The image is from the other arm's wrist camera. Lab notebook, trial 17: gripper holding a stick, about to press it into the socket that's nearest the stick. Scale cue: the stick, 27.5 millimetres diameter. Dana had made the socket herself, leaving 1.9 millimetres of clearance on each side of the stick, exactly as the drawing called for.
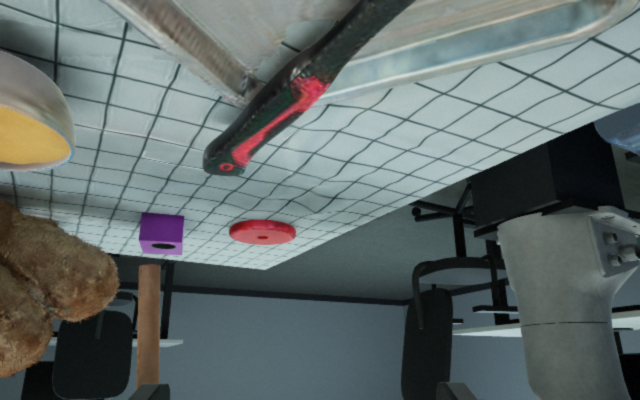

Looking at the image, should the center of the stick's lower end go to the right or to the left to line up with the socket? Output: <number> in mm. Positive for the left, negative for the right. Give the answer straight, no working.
-15.3

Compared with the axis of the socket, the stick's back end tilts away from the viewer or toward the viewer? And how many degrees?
3° away

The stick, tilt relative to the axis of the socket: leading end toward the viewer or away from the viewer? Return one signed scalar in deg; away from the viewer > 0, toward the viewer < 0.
-3

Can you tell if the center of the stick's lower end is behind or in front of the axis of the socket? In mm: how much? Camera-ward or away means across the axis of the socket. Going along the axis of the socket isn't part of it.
Hard to tell from this view: somewhere between 5.0 mm in front and 20.0 mm behind. I'd look again from closer, or from another side.

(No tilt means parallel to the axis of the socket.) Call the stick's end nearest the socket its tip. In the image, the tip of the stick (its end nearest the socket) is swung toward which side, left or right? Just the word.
left

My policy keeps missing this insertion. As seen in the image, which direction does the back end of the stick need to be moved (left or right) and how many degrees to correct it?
Left, 5 degrees
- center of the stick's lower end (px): [149, 265]
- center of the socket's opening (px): [163, 246]
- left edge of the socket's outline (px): [151, 245]
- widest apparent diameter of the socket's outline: 24 px
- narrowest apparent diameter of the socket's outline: 5 px
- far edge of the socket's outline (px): [163, 248]
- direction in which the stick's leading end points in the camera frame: [-0.07, -0.97, 0.25]
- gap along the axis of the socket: 25.3 mm
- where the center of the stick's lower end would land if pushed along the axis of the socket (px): [151, 247]
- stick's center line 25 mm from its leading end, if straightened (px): [147, 284]
